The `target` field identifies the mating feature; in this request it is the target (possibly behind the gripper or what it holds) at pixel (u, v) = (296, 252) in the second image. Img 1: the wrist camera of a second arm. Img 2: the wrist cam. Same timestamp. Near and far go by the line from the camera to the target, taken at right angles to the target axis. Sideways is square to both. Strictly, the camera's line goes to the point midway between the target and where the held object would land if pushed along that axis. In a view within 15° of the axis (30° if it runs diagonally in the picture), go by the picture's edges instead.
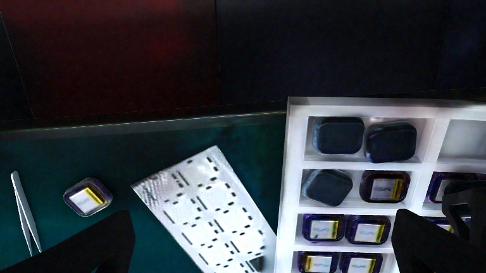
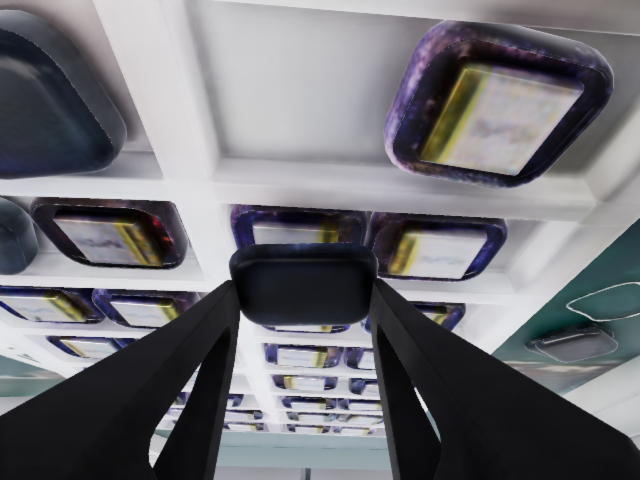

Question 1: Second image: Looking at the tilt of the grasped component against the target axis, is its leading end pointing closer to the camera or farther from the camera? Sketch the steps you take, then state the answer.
If it were straight, the grasped component would be seen about 60° from end-on
It's seen about 49° from end-on
Its back end leans 60 - 49 = 11° closer to the camera, so its leading end points farther from the camera
Answer: farther
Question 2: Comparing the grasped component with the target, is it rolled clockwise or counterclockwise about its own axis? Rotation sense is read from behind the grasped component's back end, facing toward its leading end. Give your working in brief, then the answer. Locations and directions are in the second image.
Across its leading end, its midline runs from (234, 287) to (376, 285)
Matched to the target, that would run from (234, 284) to (375, 288)
So it's rolled about 4° counterclockwise
Answer: counterclockwise
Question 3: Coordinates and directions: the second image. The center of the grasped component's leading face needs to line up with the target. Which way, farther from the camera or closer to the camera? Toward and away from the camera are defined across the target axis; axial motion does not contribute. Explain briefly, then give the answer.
The second image: leading end at (305, 286), target at (296, 252)
The first image: leading end at (466, 198), target at (453, 191)
Let g be the gap along the axis, d the offset away from the second image's camera, and s the offset to the right in the second image
s ≈ 3.9 mm
In the second image it looks 10.9 mm out along the axis: 0.81 g + 0.58 d - 0.01 s = 10.9
In the first image it looks 5.0 mm across the axis (right is positive): -0.76 d + 0.66 s = 5.0
Solving: g = 15.8 mm, d = -3.2 mm
Answer: farther
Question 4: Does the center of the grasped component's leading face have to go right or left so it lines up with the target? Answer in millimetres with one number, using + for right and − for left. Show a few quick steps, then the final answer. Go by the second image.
Leading end at (305, 286), target at (296, 252)
Gap along the axis ≈ 15.7 mm
Pushed straight on, it lands at (307, 248)
Its miss has a component of 11.1 px right
Scale that way ≈ 2.81 px/mm
Offset = 11.1 / 2.81 = 4.0 mm
Answer: -4.0
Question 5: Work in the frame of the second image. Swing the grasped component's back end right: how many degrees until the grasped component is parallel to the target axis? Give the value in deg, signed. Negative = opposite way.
-1
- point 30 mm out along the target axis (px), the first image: (470, 210)
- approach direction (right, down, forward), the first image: [0.03, -0.45, 0.89]
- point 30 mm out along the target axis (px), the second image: (289, 331)
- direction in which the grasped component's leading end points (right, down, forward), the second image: [0.00, -0.66, 0.75]
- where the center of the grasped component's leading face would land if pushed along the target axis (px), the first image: (458, 189)
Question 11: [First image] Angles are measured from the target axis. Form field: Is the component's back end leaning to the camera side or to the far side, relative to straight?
The back end leans 6° to the camera side.
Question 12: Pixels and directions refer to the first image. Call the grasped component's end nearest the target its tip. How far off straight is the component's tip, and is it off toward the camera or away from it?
6°, away from the camera
